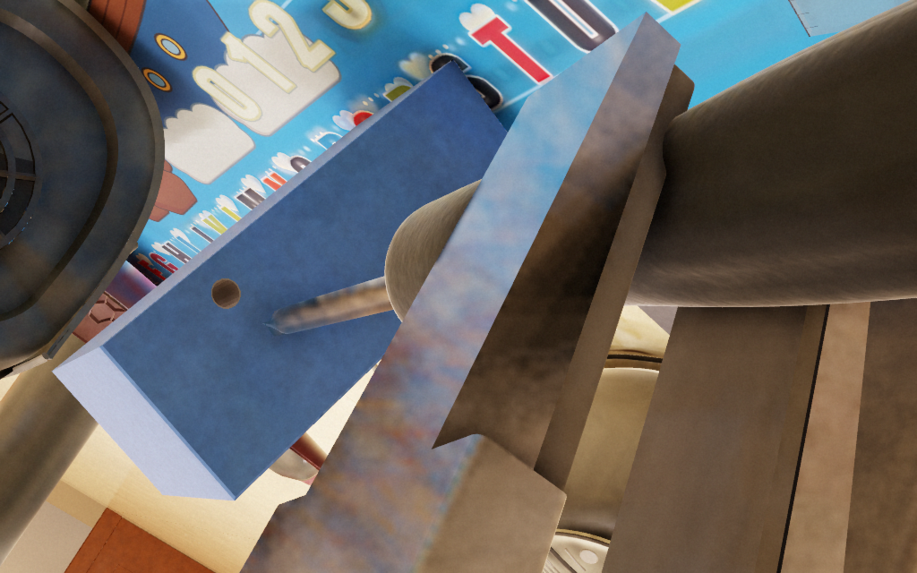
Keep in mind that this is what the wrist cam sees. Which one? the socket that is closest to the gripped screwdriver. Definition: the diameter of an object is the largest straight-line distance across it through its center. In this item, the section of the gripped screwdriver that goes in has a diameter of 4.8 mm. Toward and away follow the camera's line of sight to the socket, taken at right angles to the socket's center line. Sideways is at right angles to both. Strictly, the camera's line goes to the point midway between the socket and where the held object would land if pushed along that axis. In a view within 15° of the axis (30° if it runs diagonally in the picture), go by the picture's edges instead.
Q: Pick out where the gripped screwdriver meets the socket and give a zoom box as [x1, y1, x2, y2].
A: [160, 260, 350, 450]
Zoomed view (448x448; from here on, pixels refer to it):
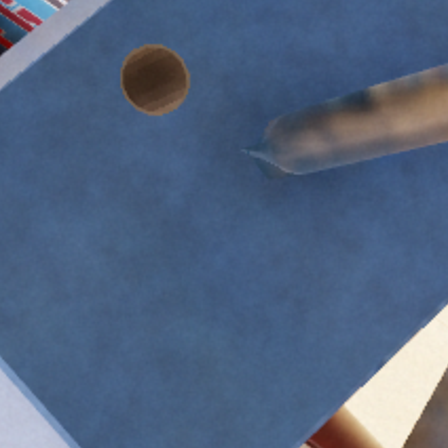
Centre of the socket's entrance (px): (154, 79)
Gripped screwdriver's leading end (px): (255, 154)
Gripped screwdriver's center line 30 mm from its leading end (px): (389, 119)
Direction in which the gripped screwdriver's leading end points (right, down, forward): [-0.46, 0.11, 0.88]
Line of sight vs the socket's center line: 19 deg
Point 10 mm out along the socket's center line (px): (191, 61)
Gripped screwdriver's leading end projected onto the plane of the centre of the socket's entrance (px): (190, 176)
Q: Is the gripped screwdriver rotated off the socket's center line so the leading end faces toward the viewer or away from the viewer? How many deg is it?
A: Away, 2 deg
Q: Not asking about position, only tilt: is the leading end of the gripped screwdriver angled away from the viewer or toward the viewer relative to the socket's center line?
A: Away
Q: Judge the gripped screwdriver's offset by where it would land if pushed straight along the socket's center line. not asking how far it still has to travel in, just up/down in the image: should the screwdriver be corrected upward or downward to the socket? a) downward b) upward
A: b
